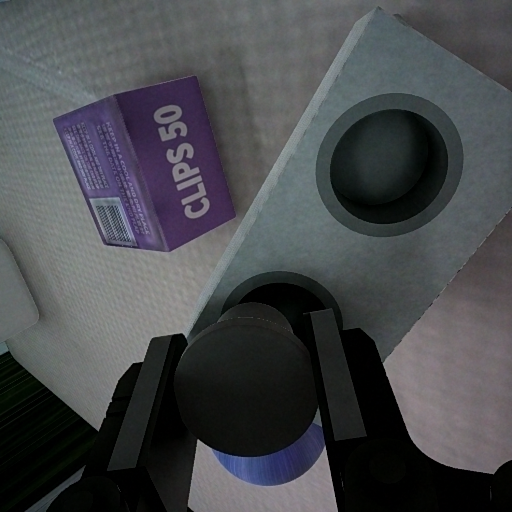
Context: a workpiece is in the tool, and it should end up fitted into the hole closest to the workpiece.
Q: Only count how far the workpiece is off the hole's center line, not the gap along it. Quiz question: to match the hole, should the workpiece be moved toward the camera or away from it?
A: Toward it
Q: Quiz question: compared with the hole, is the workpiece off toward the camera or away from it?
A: Away from it
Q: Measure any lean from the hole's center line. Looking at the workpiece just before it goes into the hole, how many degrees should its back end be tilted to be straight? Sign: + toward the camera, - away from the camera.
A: -8°
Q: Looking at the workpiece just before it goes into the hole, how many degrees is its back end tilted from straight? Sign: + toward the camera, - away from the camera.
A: +8°
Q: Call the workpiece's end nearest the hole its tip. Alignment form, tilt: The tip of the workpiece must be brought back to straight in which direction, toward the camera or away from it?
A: The tip must be brought back 8° toward the camera.
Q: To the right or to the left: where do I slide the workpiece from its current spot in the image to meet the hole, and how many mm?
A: To the right, 6.8 mm
